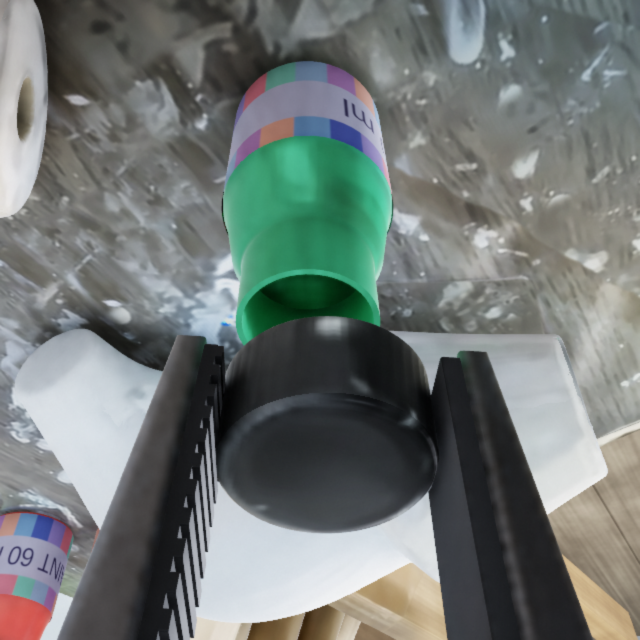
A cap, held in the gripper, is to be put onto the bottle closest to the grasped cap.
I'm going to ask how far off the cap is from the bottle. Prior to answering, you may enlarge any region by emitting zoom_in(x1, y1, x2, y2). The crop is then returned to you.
zoom_in(130, 170, 470, 510)
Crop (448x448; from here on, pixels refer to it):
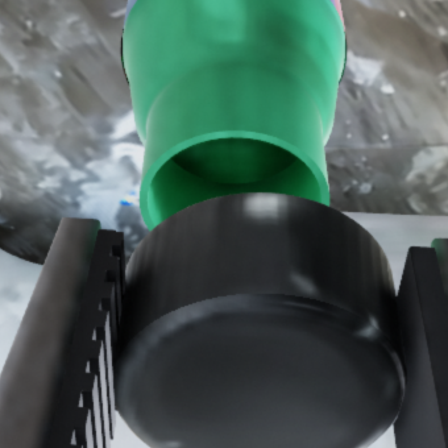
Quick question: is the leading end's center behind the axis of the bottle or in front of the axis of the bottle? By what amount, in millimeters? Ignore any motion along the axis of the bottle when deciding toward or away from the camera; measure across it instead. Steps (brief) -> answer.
Leading end at [258, 293], bottle at [234, 204]
Gap along the axis ≈ 17.2 mm
Pushed straight on, it lands at [255, 203]
Its miss has a component of 0.5 px toward the viewer
Scale that way ≈ 4.88 px/mm
Offset = 0.5 / 4.88 = 0.1 mm
Final answer: 0.1 mm in front
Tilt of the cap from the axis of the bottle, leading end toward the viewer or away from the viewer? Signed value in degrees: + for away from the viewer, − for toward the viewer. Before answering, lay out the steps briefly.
If it were straight, the cap would be seen about 50° from end-on
It's seen about 47° from end-on
Its rear end leans 50 - 47 = 3° toward the viewer, so its leading end points away from the viewer
Final answer: 3
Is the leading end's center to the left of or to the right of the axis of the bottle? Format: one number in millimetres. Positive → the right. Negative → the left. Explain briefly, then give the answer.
Leading end at [258, 293], bottle at [234, 204]
Gap along the axis ≈ 17.2 mm
Pushed straight on, it lands at [255, 203]
Its miss has a component of 21.1 px to the right
Scale that way ≈ 6.79 px/mm
Offset = 21.1 / 6.79 = 3.1 mm
Final answer: 3.1
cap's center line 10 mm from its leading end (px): [259, 352]
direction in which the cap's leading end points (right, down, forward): [0.00, -0.65, 0.76]
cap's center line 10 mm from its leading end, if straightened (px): [260, 355]
